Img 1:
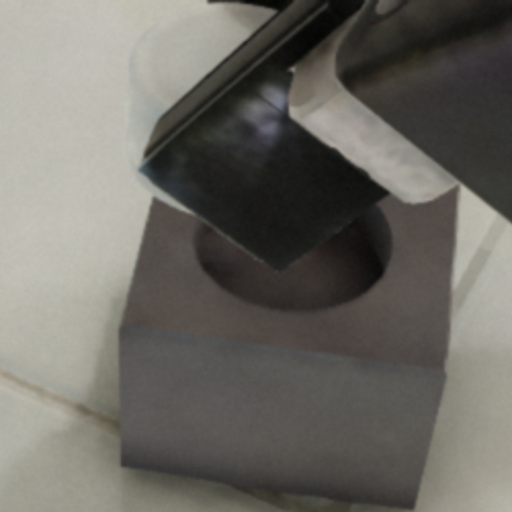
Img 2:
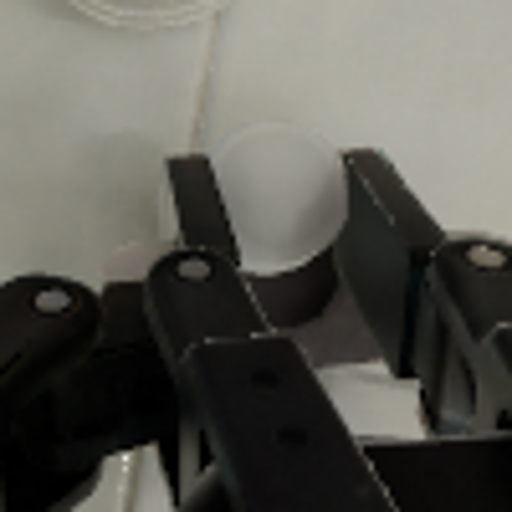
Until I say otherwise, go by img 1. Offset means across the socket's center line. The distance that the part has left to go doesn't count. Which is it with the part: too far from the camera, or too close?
Too close to the camera, 5 mm.

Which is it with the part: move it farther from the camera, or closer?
Move it farther from the camera, 5 mm.

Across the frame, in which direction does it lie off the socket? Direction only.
left

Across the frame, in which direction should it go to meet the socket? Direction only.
right
